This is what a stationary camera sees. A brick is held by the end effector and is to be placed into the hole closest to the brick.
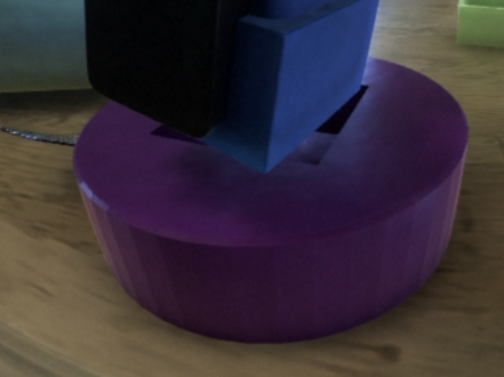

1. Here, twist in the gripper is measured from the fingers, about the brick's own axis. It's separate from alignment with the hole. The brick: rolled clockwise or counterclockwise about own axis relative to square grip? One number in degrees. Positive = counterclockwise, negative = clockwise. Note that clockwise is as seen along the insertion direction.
-5
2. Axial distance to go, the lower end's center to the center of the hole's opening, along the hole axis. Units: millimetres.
11.1 mm
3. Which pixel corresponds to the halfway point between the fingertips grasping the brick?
[230, 66]
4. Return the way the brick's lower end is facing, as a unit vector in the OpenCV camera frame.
[-0.09, 0.88, 0.46]
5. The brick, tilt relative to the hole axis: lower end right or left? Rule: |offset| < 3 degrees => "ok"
left
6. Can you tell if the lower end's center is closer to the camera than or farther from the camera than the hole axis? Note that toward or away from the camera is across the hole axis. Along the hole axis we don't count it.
closer
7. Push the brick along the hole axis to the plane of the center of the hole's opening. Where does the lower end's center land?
[245, 146]
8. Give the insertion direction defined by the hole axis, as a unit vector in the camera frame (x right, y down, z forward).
[0.10, 0.93, 0.35]
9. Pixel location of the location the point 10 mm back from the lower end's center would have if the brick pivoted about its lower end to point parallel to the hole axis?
[232, 33]
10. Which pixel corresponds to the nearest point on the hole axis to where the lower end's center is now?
[262, 59]
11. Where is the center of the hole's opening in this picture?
[267, 108]
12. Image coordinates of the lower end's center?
[239, 90]
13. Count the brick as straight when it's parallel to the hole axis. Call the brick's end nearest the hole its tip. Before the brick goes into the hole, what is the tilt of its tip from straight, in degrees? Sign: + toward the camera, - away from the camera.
-7°
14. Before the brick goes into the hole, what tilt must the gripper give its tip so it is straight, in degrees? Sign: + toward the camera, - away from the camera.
+7°
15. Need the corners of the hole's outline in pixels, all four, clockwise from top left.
[148, 134], [234, 73], [369, 85], [319, 165]
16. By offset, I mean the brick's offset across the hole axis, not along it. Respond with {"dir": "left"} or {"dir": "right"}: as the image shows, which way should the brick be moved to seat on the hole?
{"dir": "right"}
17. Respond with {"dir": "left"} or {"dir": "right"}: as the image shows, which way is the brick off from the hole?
{"dir": "left"}
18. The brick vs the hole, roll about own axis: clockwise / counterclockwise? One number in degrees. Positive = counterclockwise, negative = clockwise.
-8
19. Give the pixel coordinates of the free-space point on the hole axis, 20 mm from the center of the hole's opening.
[258, 17]
